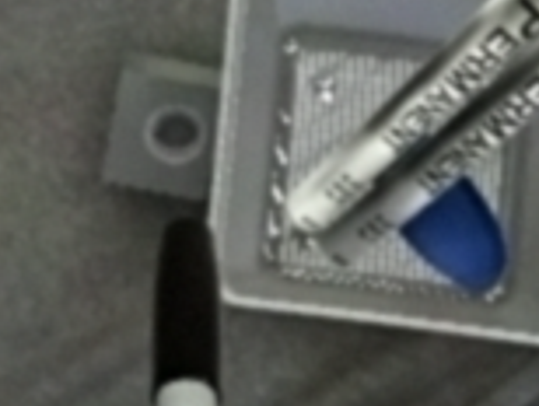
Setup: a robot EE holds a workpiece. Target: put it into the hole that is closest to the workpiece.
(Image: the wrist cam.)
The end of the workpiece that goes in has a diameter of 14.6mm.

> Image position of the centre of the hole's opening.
x=175, y=134
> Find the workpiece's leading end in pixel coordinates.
x=187, y=235
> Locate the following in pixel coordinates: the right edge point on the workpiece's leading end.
x=215, y=235
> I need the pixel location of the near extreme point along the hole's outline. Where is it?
x=175, y=109
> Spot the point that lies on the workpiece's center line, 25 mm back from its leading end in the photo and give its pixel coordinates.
x=187, y=307
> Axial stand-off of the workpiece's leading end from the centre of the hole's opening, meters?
Hard to tell from this far: roughly 0.0520 to 0.0840 m. A closer look would help.
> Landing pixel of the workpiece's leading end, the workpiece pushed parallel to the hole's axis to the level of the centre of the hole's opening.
x=185, y=141
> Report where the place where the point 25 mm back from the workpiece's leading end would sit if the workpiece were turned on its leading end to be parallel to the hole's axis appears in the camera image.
x=188, y=277
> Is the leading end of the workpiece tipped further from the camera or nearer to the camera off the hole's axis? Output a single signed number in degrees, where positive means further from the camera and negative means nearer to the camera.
-18
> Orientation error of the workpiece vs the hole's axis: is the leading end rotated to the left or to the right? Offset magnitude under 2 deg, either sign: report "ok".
ok
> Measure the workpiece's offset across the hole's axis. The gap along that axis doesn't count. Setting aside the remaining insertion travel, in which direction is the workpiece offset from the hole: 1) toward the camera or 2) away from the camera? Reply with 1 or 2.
2
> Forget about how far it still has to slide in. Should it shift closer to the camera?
Yes
